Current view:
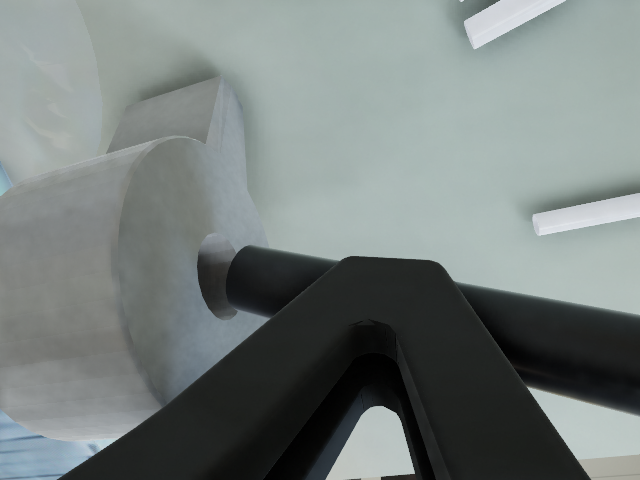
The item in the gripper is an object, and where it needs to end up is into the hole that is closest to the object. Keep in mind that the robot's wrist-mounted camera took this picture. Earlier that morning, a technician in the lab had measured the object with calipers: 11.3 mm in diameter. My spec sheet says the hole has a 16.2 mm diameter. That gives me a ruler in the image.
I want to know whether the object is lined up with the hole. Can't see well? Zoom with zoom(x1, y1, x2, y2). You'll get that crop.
zoom(100, 240, 280, 420)
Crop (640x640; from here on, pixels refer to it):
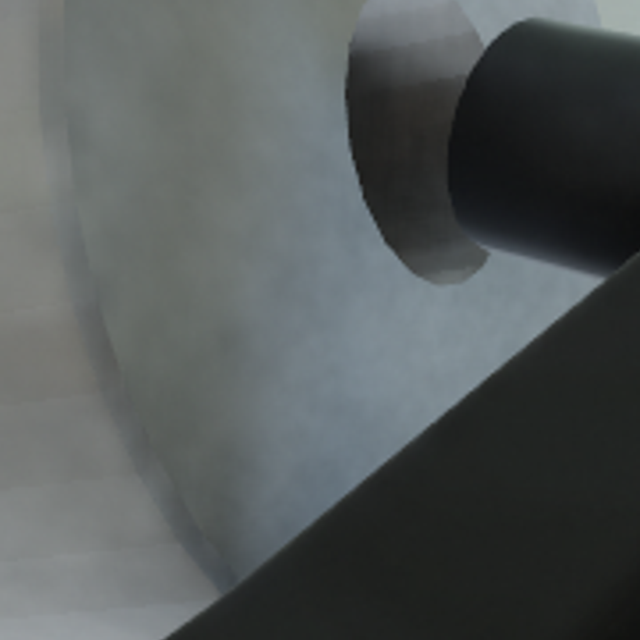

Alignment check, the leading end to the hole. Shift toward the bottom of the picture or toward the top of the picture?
up

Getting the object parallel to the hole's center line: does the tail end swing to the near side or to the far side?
far side

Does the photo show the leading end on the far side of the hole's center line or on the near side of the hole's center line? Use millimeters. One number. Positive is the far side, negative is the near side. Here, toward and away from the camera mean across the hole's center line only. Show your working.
Leading end at (522,133), hole at (435,127)
Gap along the axis ≈ 6.9 mm
Pushed straight in, it lands at (395,156)
Its miss has a component of 43.6 px to the near side
Scale that way ≈ 10.15 px/mm
Offset = 43.6 / 10.15 = 4.3 mm
So: -4.3

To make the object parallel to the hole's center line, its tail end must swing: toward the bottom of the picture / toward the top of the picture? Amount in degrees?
up, 19°

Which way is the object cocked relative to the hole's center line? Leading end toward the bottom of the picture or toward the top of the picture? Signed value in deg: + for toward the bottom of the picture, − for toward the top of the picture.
-19
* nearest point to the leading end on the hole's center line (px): (555,106)
